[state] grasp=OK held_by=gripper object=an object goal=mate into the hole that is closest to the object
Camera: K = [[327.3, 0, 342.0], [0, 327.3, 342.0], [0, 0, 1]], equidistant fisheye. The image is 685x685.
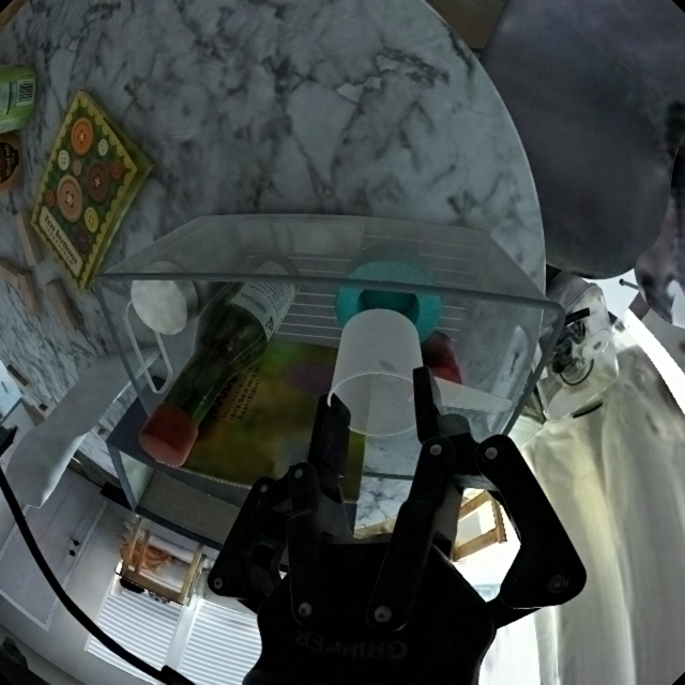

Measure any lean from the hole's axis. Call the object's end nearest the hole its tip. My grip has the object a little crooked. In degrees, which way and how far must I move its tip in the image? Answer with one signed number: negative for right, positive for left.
-2°
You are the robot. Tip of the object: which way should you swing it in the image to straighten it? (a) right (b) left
a
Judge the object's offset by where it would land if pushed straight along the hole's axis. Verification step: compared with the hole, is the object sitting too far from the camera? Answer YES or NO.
NO
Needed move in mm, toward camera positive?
-13.3 mm
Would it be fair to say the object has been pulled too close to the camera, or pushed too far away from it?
pulled
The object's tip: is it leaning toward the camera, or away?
toward
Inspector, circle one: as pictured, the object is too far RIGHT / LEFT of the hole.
Left
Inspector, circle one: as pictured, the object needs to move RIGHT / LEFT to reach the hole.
Right
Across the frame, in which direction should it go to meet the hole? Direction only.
right
